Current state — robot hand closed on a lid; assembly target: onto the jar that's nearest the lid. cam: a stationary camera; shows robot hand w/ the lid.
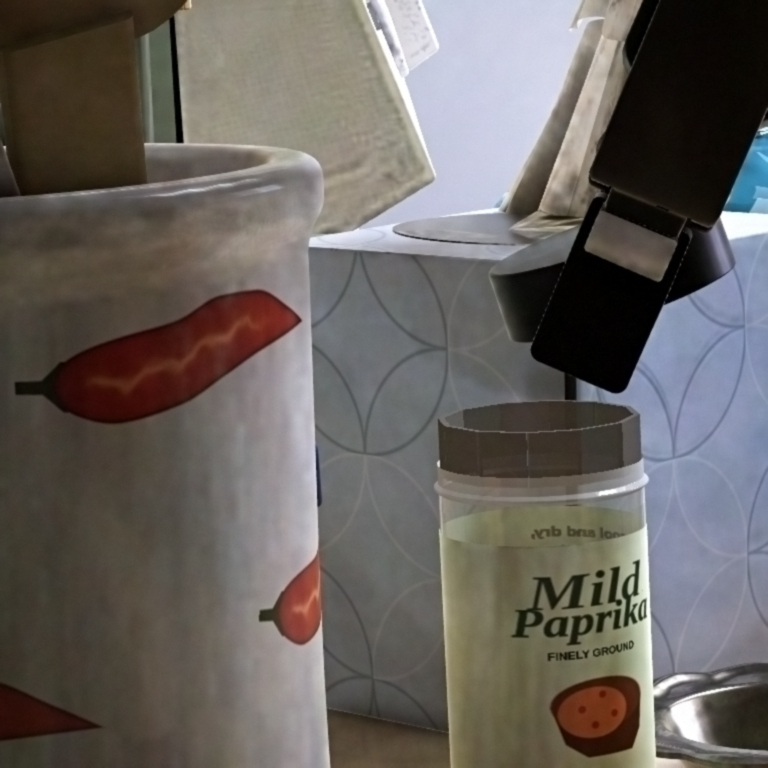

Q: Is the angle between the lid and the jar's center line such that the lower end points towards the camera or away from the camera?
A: away
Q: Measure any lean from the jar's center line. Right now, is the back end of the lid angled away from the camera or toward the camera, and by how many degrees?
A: Toward the camera, 2.2 degrees
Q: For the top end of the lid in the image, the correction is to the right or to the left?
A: right
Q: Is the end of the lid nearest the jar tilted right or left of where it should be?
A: right
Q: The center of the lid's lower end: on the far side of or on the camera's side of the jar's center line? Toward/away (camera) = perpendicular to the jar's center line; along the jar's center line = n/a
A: camera's side
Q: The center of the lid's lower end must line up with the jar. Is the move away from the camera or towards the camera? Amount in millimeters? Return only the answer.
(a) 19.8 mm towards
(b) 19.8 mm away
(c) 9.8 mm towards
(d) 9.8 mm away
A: b
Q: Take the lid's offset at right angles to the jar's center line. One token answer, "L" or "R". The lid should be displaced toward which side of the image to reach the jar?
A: L
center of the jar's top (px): [538, 416]
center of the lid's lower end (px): [622, 300]
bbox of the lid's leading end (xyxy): [509, 258, 736, 343]
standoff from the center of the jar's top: 27.8 mm
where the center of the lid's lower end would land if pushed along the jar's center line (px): [626, 427]
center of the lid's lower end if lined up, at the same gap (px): [533, 292]
